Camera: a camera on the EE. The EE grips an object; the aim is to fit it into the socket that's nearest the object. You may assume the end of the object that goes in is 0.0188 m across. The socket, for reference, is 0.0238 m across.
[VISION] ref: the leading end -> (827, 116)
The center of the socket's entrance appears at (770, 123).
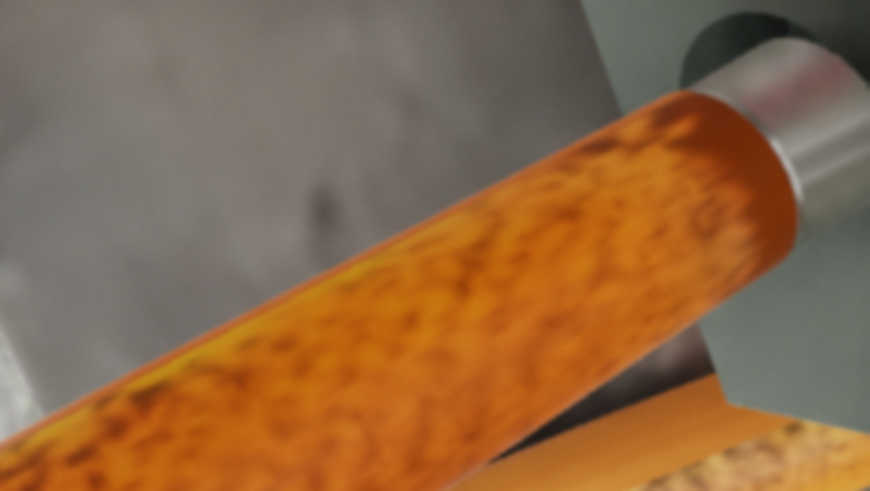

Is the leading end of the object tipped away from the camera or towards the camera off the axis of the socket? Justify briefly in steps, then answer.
If it were straight, the object would be seen about 50° from end-on
It's seen about 57° from end-on
Its tail end leans 57 - 50 = 7° away from the camera, so its leading end points towards the camera
Final answer: towards
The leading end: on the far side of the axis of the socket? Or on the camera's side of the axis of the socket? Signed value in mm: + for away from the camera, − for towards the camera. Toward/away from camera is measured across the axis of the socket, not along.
-13.2
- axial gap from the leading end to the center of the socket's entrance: 5.4 mm
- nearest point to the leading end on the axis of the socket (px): (727, 149)
